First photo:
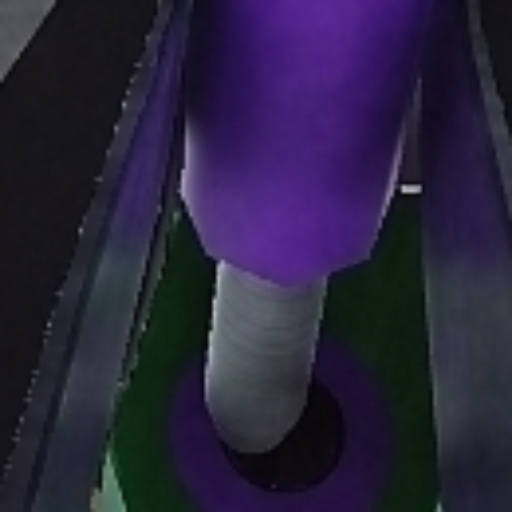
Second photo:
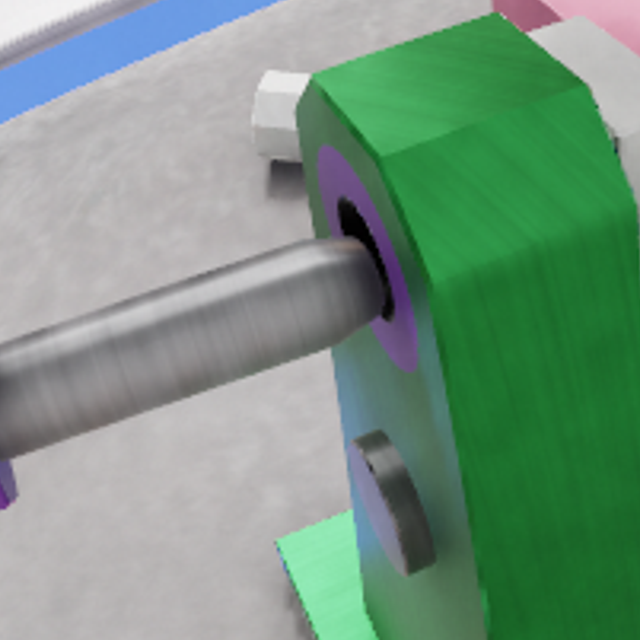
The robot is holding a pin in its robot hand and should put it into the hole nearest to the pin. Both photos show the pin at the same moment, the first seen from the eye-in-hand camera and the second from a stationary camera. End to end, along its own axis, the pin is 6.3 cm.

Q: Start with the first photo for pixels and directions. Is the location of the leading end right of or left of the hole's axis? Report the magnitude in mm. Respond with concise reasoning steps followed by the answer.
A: Leading end at (251, 417), hole at (282, 429)
Gap along the axis ≈ 0.8 mm
Pushed straight in, it lands at (250, 424)
Its miss has a component of 32.2 px left
Scale that way ≈ 12.61 px/mm
Offset = 32.2 / 12.61 = 2.6 mm
Answer: Left, 2.6 mm
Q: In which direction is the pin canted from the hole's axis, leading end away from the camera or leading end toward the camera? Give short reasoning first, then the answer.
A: If it were straight, the pin would be seen about 33° from end-on
It's seen about 29° from end-on
Its rear end leans 33 - 29 = 4° toward the camera, so its leading end points away from the camera
Answer: Away
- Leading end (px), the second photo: (369, 275)
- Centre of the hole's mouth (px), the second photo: (367, 258)
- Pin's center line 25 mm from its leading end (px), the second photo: (37, 390)
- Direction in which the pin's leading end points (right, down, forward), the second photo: [0.94, -0.33, 0.05]
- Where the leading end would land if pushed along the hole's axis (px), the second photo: (379, 271)
